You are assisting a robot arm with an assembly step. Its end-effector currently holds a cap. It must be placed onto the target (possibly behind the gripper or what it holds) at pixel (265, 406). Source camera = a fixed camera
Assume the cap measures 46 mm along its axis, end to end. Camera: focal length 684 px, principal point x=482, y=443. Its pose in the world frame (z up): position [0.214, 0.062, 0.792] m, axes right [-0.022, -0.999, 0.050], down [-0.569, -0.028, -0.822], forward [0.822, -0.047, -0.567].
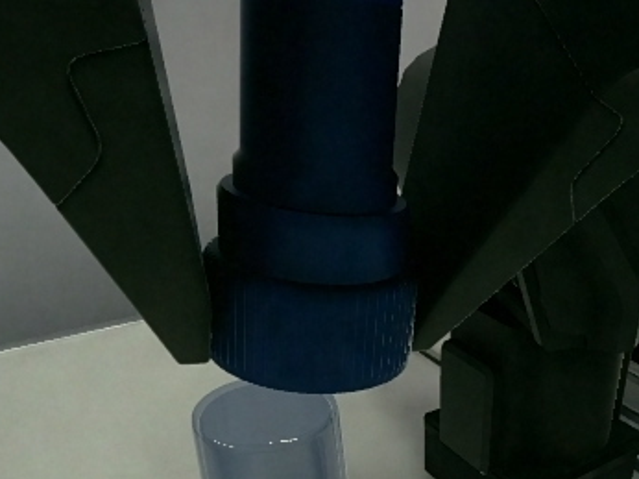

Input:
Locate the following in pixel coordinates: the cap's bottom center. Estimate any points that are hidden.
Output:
x=311, y=349
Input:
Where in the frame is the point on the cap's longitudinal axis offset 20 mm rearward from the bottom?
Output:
x=316, y=206
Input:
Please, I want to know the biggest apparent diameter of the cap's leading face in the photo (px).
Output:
202
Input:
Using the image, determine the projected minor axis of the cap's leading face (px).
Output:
83
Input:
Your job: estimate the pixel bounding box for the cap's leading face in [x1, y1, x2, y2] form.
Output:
[206, 311, 408, 396]
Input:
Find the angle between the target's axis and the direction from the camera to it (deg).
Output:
59
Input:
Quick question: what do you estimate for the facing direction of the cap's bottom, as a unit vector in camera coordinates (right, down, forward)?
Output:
[-0.16, 0.84, 0.51]
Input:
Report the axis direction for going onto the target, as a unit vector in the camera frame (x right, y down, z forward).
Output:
[-0.05, 0.82, 0.57]
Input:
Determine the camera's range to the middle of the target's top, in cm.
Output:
10.4 cm
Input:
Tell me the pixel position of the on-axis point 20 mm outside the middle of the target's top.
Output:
x=245, y=272
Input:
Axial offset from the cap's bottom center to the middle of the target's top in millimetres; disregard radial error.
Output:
7.4 mm
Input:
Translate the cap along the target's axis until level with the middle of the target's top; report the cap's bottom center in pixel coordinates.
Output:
x=315, y=393
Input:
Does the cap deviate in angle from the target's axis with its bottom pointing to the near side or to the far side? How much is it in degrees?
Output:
1° to the near side
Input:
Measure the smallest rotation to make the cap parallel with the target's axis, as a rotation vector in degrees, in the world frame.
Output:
[-6, -3, 0]
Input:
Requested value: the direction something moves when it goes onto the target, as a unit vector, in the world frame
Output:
[0.00, 0.00, -1.00]
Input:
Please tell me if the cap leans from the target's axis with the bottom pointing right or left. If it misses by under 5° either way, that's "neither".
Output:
left
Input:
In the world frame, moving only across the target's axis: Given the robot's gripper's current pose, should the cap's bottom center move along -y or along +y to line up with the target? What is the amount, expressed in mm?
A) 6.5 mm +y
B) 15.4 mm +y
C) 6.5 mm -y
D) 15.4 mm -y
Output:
A
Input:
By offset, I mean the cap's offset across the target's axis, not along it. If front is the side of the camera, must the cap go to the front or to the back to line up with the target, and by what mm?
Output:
To the front, 2.3 mm.
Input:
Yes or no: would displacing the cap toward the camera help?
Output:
Yes
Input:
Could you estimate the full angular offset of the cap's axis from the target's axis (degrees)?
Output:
7
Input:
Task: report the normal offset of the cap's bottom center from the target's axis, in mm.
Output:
7.7
